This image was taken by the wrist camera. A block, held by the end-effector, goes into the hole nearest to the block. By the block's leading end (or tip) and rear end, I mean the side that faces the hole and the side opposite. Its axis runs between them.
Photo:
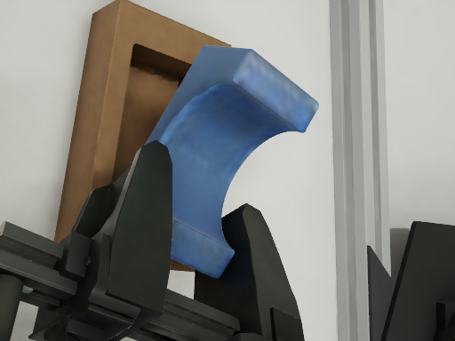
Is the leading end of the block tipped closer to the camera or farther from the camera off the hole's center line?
Farther

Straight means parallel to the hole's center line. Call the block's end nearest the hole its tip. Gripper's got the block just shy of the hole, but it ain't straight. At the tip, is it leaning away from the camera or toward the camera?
Away

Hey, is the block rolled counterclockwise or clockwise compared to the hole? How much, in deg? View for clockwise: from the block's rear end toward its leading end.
Clockwise, 15.4°

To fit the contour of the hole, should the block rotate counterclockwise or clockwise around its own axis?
Counterclockwise

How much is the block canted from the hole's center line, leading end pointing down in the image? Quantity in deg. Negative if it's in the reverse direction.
-14.3

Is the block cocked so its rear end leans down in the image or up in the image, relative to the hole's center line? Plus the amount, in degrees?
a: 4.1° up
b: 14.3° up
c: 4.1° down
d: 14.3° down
d

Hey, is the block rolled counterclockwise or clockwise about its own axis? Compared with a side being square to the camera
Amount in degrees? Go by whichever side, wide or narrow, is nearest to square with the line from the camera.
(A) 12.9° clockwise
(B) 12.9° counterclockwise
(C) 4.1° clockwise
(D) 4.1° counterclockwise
C

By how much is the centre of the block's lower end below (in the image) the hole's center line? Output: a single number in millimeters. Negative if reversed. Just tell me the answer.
3.9

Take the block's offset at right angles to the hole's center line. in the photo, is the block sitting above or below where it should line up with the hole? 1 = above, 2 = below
2

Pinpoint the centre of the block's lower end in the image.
(190, 148)

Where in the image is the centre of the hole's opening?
(159, 140)

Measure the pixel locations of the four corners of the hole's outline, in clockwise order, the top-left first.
(133, 42), (205, 69), (183, 234), (105, 223)

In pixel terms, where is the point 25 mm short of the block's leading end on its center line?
(226, 167)

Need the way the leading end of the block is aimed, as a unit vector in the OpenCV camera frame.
[-0.47, -0.24, 0.85]

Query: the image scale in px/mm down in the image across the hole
2.9

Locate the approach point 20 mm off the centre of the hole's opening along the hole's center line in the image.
(192, 136)

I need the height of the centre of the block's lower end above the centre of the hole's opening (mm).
17.9 mm

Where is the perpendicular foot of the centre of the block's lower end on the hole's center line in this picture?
(188, 136)

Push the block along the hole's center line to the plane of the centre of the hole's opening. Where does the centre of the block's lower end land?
(160, 151)

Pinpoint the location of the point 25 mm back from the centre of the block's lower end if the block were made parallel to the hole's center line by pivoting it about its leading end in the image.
(240, 143)
